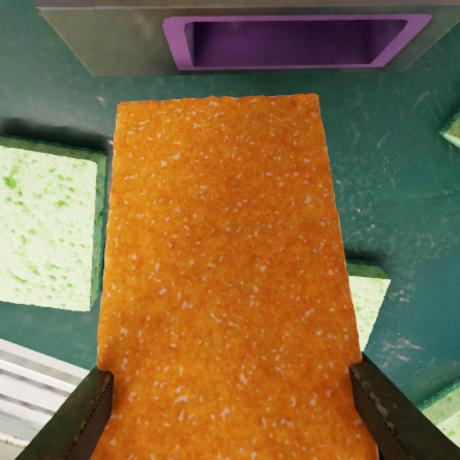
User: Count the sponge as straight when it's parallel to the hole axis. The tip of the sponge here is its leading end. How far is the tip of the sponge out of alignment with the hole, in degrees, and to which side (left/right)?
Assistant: 2 degrees, left

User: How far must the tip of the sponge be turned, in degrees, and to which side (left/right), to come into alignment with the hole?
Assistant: 2 degrees, right

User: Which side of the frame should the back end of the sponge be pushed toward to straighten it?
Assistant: Left

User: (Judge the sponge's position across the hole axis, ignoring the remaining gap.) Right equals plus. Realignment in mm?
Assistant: 27 mm

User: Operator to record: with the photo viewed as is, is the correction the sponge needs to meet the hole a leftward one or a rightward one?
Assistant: Rightward

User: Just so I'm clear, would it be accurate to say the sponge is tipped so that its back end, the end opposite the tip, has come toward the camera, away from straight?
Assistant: Yes

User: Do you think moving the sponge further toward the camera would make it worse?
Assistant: No

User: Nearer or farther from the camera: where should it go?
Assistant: nearer
